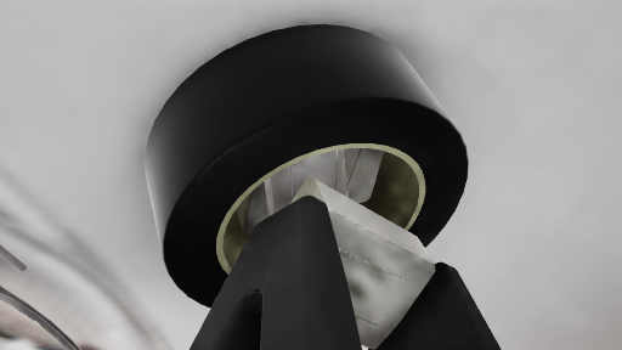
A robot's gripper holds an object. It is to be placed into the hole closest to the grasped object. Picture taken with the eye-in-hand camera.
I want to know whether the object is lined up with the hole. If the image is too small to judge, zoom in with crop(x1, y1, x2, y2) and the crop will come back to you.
crop(150, 0, 500, 350)
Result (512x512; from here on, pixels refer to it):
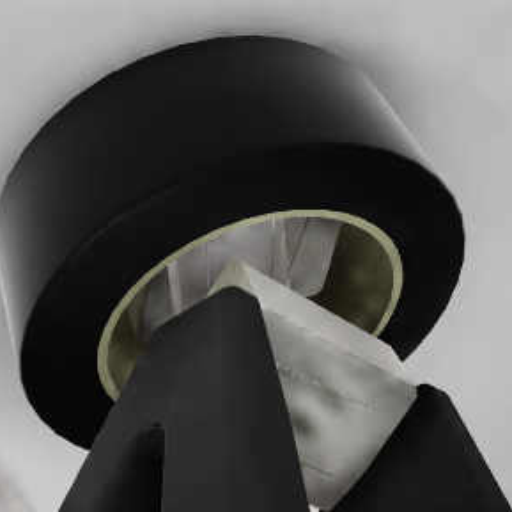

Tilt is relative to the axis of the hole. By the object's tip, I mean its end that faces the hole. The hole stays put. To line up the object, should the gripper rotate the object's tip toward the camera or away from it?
Rotate the tip 15° toward the camera.

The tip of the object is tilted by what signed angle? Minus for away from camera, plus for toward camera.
-15°

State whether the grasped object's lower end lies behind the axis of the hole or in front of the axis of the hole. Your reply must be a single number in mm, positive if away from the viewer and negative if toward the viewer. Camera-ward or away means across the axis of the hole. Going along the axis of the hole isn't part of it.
-0.5

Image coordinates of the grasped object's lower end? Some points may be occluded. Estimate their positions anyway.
[275, 371]

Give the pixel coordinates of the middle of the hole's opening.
[255, 330]

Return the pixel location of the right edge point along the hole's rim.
[394, 268]

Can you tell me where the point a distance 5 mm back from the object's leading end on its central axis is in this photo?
[288, 398]

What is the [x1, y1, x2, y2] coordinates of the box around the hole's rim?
[108, 218, 393, 421]

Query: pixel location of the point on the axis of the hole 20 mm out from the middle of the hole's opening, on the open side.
[317, 468]

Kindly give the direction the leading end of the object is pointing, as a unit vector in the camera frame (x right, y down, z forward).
[-0.25, -0.52, 0.82]

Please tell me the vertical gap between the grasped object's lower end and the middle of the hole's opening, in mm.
6.8 mm

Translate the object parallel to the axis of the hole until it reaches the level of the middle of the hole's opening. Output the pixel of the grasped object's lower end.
[256, 327]

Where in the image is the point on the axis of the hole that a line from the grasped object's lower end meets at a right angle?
[275, 373]

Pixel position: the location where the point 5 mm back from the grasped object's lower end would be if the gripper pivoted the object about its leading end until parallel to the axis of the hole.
[291, 405]
